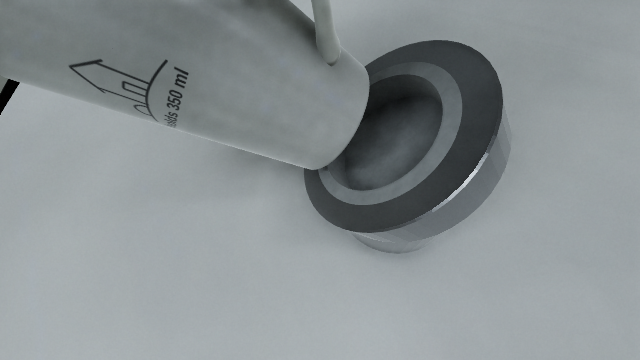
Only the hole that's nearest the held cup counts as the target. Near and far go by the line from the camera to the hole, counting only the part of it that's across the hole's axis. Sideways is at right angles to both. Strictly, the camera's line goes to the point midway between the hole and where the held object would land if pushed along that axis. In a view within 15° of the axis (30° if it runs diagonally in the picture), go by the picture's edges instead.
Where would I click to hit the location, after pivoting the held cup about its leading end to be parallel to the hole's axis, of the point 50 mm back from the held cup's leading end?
(263, 64)
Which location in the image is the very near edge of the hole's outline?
(416, 165)
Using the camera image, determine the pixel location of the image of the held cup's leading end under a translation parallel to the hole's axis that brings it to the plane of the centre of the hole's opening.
(341, 127)
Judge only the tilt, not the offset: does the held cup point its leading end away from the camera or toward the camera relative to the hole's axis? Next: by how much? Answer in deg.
toward, 7 deg
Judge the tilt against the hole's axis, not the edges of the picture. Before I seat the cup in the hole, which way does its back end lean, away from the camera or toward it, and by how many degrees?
Away from the camera, by 7 degrees.
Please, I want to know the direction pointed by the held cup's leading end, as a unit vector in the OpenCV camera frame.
[0.81, 0.29, 0.51]
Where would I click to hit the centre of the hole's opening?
(373, 130)
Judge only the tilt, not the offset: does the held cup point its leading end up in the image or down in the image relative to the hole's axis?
up
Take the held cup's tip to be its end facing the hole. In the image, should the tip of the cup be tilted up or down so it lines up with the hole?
down
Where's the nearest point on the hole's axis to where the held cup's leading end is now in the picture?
(362, 119)
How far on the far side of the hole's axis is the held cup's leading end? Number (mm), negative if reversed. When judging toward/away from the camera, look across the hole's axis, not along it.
25.2
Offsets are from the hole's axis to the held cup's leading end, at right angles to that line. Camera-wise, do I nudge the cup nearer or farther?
nearer
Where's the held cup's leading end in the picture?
(329, 117)
